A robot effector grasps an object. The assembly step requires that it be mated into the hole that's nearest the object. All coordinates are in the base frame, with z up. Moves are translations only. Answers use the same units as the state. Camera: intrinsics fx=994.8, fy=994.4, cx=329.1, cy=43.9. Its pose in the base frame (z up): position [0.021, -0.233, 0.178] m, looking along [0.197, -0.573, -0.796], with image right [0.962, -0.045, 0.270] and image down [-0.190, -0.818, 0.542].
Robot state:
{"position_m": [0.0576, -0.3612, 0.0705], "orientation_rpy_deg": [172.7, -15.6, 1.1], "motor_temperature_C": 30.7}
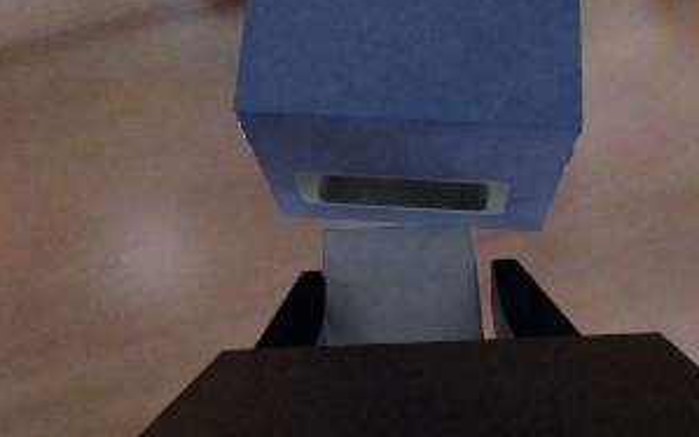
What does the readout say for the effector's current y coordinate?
-0.3612 m
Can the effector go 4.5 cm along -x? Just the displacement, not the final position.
[-0.0450, 0.0000, 0.0000]
